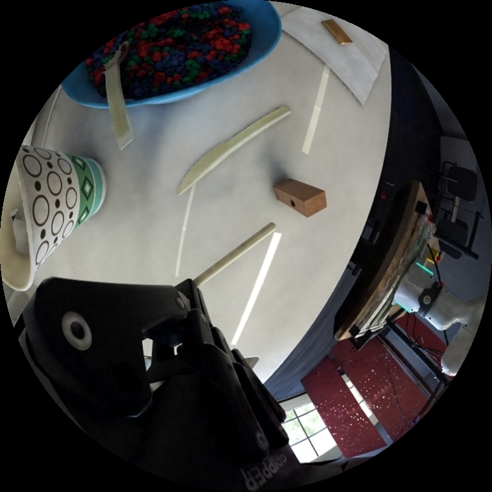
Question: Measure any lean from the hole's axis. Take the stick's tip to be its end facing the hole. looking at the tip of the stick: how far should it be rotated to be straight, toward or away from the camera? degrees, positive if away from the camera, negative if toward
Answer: -15.9°

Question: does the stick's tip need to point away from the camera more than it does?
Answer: no

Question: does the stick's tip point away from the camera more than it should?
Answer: yes

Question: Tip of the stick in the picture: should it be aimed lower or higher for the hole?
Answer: lower

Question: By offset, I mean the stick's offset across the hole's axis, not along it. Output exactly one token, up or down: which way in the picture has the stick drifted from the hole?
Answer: down

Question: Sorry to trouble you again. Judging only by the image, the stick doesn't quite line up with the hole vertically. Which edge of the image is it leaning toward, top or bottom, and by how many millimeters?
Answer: Bottom, 9.0 mm
